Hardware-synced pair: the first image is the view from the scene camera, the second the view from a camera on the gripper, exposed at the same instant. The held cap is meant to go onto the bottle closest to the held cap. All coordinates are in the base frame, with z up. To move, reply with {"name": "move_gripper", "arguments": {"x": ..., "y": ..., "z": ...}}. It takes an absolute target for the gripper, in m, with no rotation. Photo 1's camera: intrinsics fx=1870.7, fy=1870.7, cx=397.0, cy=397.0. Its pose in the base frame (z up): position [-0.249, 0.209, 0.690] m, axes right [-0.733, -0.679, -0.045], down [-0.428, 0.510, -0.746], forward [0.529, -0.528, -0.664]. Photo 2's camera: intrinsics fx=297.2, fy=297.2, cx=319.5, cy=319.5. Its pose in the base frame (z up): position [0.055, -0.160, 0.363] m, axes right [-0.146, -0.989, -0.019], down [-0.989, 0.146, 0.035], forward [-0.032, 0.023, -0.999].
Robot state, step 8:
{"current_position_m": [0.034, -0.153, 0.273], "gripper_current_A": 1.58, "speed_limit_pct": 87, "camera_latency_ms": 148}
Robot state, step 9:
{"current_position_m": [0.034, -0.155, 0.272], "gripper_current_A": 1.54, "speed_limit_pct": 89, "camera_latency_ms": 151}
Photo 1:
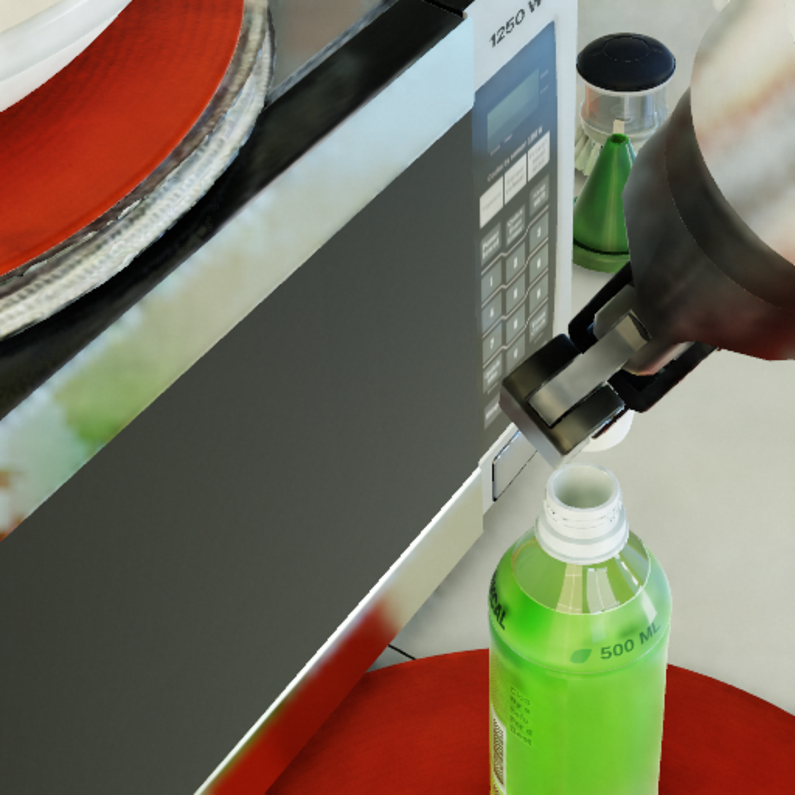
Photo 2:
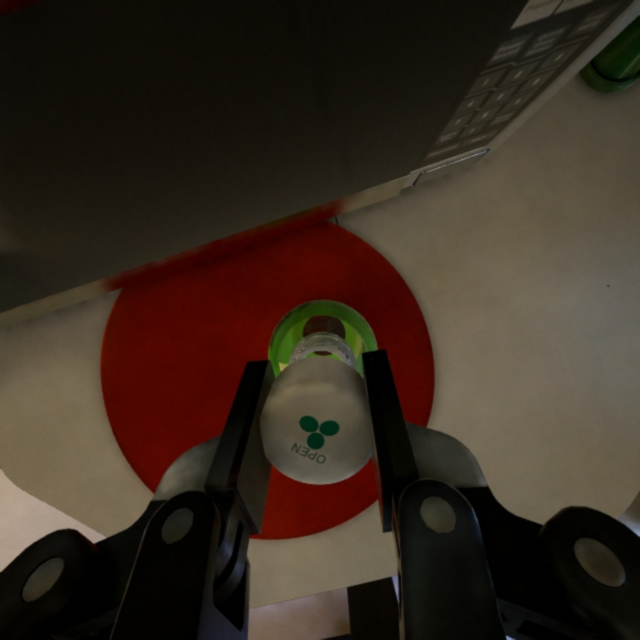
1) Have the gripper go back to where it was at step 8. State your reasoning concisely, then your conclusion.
Now at [0.034, -0.155, 0.272]
Move by [0.000, 0.002, 0.001]
x: 0.034 + 0.000 = 0.034
y: -0.155 + 0.002 = -0.153
z: 0.272 + 0.001 = 0.273
Answer: {"name": "move_gripper", "arguments": {"x": 0.034, "y": -0.153, "z": 0.273}}

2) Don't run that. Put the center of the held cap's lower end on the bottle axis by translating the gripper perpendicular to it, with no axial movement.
{"name": "move_gripper", "arguments": {"x": 0.034, "y": -0.155, "z": 0.272}}
